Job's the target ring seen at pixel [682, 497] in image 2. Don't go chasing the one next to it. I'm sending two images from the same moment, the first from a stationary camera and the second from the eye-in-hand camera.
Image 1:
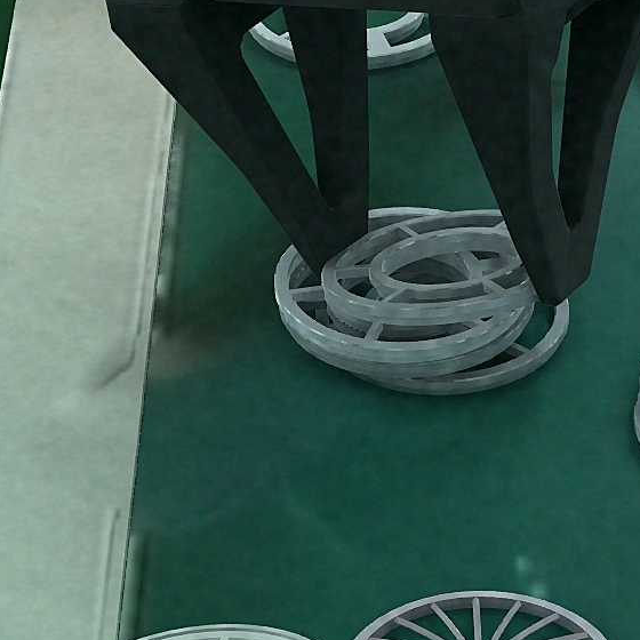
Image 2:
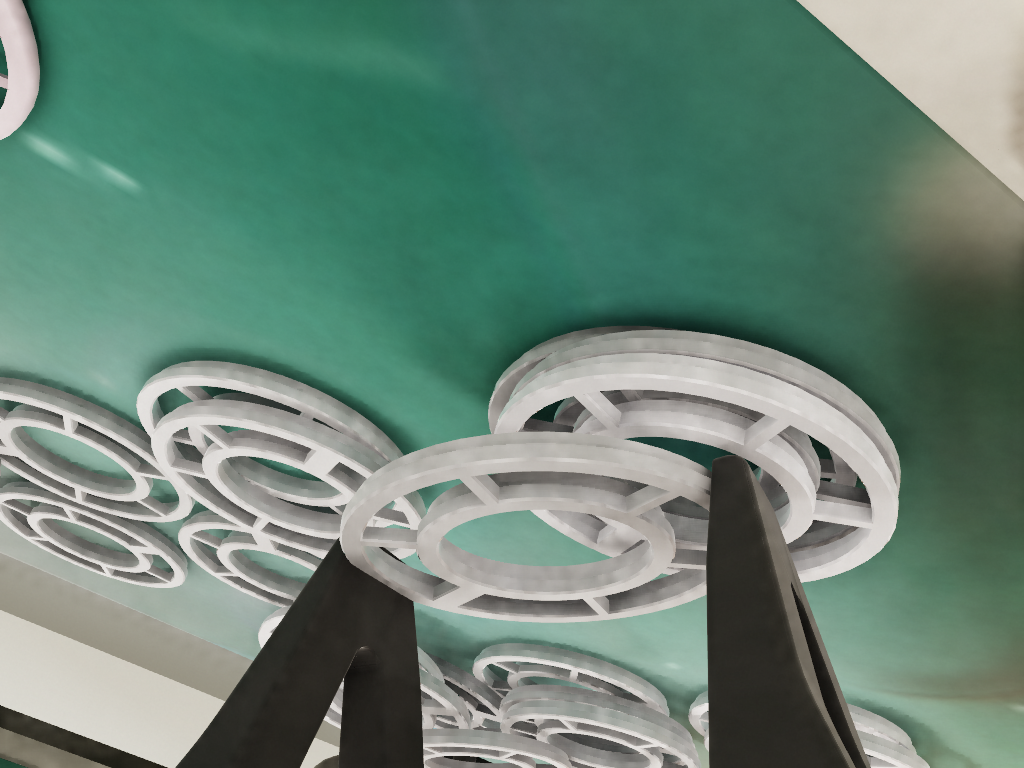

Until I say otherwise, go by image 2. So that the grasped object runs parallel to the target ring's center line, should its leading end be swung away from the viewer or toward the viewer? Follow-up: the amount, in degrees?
away, 1 deg

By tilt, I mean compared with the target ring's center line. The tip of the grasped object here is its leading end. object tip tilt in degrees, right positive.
-14

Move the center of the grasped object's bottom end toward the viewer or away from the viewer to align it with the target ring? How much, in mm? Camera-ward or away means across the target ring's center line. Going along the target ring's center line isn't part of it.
toward, 1.8 mm

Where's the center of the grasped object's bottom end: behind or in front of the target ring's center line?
behind
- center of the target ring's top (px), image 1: (402, 274)
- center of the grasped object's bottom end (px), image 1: (453, 277)
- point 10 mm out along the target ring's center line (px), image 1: (401, 233)
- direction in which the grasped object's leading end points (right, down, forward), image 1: [0.14, 0.92, 0.37]
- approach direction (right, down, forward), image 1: [0.03, 0.83, 0.56]
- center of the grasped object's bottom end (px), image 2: (545, 524)
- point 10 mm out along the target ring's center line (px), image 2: (669, 566)
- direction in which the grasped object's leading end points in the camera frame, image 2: [0.03, -0.84, 0.54]
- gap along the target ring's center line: 7.7 mm
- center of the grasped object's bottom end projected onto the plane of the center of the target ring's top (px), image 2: (558, 474)
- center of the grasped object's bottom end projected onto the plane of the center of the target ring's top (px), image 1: (454, 309)
